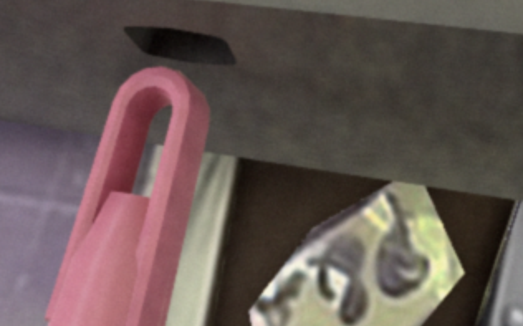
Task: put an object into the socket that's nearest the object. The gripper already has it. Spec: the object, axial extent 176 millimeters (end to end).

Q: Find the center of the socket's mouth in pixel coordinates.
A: (181, 46)

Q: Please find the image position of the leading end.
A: (172, 73)

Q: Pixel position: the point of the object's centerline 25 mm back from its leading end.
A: (121, 266)

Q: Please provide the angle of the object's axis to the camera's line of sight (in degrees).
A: 74 deg

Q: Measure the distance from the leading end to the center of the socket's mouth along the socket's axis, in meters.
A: 0.0032 m

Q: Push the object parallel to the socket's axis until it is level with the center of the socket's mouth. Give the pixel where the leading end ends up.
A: (178, 52)

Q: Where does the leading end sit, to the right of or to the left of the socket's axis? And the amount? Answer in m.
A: Left, 0.0002 m

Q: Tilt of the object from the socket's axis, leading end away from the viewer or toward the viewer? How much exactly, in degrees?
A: 0 deg

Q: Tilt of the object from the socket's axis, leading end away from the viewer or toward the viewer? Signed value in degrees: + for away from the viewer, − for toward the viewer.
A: 0

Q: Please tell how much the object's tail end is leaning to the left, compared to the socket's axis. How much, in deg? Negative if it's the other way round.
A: 0

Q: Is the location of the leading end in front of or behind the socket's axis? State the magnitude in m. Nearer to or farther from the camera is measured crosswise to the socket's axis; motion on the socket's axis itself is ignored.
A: Behind, 0.0028 m

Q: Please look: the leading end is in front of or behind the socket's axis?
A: Behind
